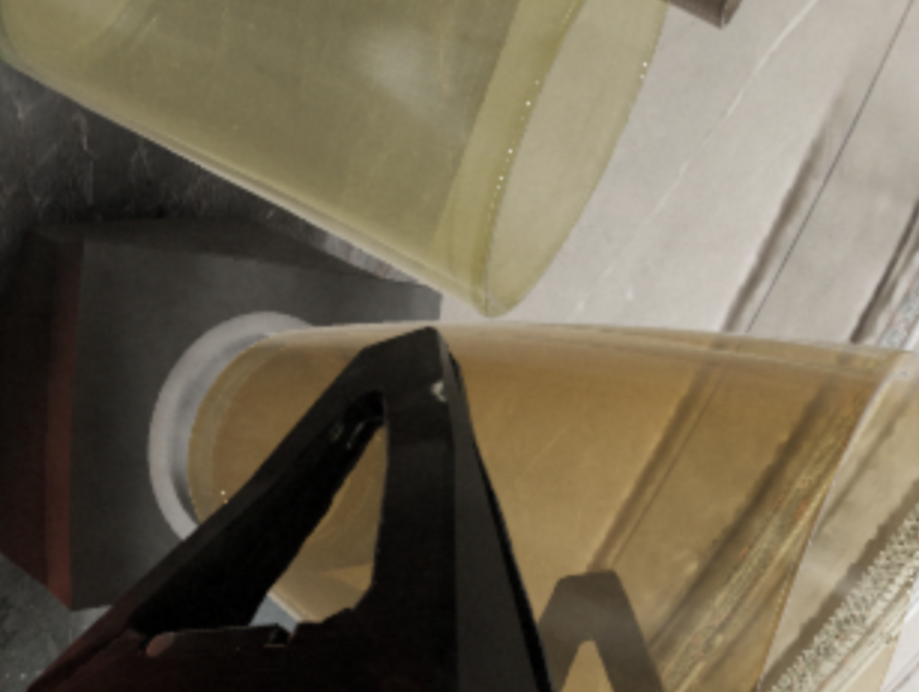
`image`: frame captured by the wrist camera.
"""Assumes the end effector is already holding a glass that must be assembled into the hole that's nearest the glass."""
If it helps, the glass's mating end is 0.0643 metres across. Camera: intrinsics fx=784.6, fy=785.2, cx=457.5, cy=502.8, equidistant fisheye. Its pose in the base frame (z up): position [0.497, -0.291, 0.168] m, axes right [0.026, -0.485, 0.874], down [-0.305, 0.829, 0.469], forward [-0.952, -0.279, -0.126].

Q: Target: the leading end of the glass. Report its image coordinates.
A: [291, 450]
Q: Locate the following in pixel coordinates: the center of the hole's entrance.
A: [263, 441]
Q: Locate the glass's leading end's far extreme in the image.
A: [375, 474]
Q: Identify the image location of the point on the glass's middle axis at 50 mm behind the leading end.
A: [425, 498]
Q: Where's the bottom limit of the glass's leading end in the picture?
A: [258, 563]
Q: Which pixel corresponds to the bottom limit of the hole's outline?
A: [235, 545]
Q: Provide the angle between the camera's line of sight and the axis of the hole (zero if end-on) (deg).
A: 34.8°
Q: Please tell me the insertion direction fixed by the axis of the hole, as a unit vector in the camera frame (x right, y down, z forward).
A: [-0.73, -0.21, 0.65]
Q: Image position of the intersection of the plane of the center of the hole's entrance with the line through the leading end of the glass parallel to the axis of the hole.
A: [219, 430]
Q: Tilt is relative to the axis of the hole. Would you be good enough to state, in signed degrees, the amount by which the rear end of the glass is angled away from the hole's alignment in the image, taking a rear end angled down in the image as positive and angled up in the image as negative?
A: +2.3°
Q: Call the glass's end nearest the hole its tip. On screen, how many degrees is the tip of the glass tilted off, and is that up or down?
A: 2.3°, up
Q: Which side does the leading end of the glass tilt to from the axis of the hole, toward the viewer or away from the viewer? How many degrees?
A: Away, 1.4°
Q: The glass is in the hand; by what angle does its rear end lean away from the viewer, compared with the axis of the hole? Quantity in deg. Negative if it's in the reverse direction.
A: -1.4
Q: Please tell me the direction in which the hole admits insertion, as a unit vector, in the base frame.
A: [-0.57, 0.00, -0.82]
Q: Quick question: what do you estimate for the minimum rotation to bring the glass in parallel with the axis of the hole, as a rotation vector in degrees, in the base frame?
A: [2, 0, -2]
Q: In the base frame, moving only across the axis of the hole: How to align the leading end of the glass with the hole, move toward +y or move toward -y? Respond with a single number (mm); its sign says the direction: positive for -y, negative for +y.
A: 6.5
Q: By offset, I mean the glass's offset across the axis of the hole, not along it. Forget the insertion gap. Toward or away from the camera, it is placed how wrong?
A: Too much toward the camera
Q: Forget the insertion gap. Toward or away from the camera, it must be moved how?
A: Away from the camera
